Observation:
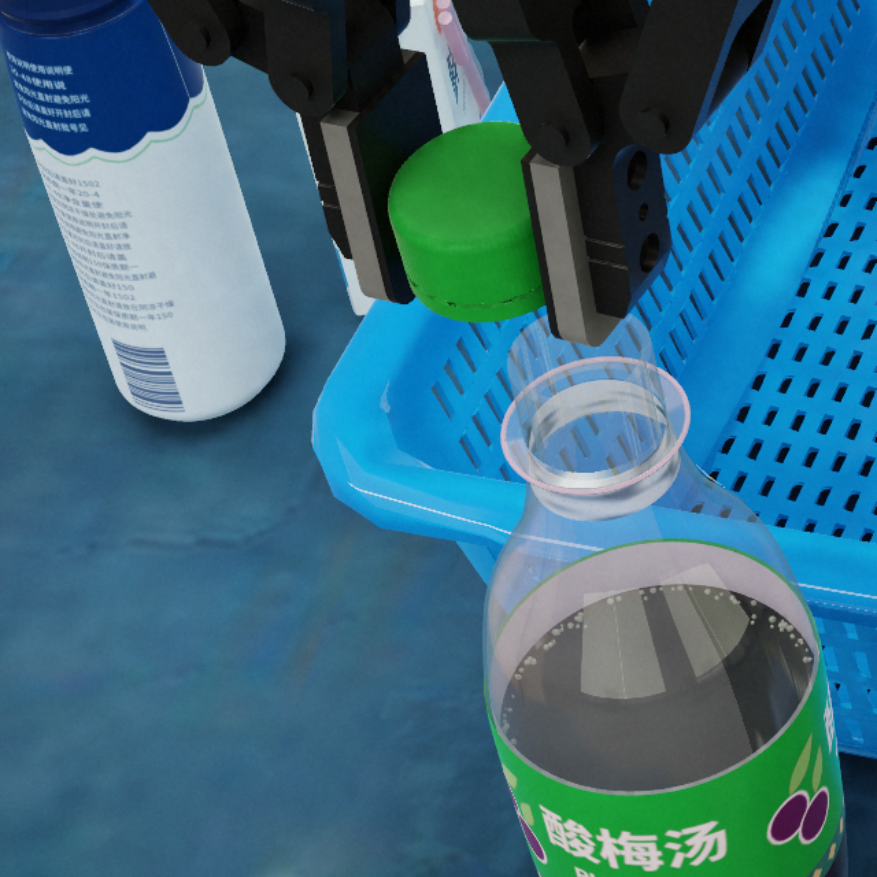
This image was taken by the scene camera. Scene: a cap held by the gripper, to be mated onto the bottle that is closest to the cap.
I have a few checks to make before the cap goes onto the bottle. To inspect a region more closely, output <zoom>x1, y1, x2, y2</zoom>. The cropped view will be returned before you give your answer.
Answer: <zoom>337, 170, 877, 710</zoom>
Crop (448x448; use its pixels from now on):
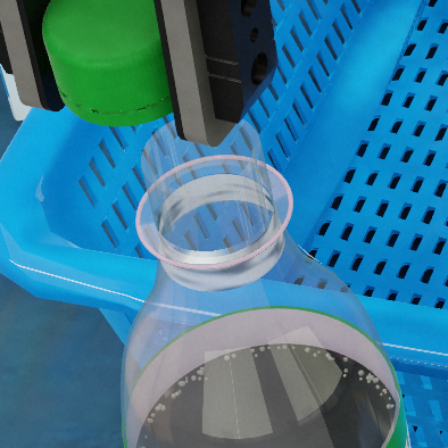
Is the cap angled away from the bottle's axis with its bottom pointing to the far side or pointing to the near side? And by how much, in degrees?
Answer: 2 deg to the far side
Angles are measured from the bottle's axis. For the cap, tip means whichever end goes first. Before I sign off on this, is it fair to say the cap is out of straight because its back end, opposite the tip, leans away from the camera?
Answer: No
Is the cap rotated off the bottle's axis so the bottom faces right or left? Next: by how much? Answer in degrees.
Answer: 3 deg right
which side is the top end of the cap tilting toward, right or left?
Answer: left
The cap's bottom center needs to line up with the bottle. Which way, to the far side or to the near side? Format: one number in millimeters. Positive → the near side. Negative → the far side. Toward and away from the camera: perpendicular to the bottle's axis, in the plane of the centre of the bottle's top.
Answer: -6.3
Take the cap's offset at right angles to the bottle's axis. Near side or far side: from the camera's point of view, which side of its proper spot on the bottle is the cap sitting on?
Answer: Near side
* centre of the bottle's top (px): x=200, y=153
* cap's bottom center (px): x=134, y=70
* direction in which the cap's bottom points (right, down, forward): [0.23, 0.66, 0.71]
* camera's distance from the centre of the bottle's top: 59.6 cm
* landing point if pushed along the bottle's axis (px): x=162, y=184
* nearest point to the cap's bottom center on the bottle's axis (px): x=174, y=39
